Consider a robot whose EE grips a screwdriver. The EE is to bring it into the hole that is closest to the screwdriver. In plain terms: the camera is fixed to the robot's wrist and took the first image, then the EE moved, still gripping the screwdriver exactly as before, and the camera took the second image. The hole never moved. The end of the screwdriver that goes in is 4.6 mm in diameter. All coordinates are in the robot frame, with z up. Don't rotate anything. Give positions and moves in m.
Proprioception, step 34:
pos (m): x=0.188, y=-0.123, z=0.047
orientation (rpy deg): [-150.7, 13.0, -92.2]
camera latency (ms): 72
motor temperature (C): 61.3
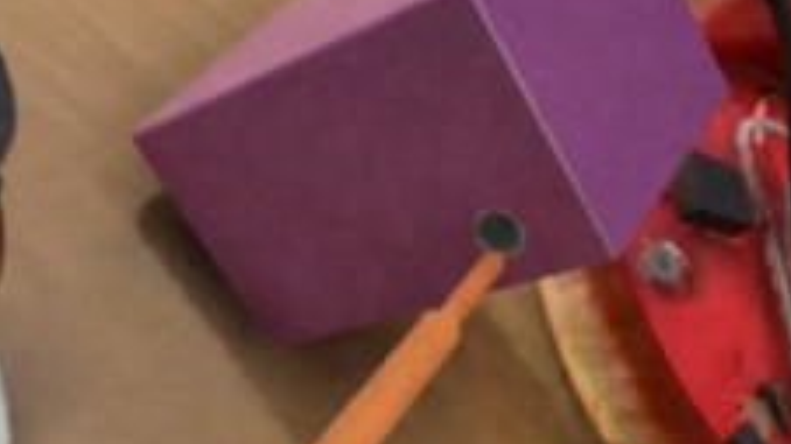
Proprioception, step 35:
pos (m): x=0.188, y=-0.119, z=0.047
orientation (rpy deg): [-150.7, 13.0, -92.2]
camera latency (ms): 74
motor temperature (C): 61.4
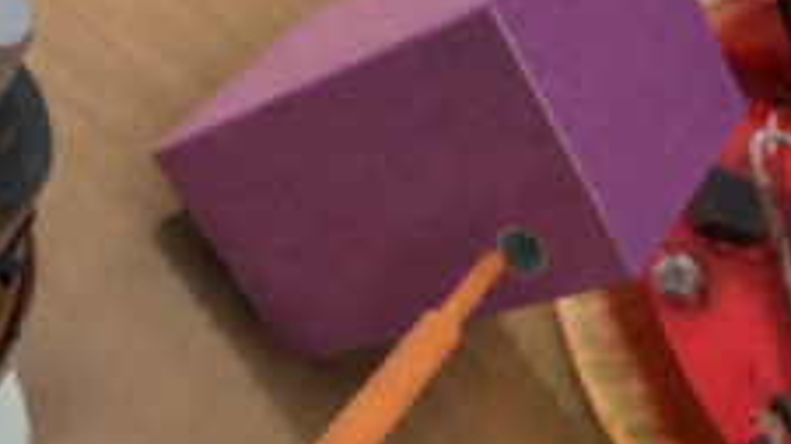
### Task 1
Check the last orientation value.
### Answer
[-150.7, 13.0, -92.2]
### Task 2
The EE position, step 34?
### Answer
x=0.188, y=-0.123, z=0.047
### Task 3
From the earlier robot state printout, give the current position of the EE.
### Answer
x=0.188, y=-0.119, z=0.047
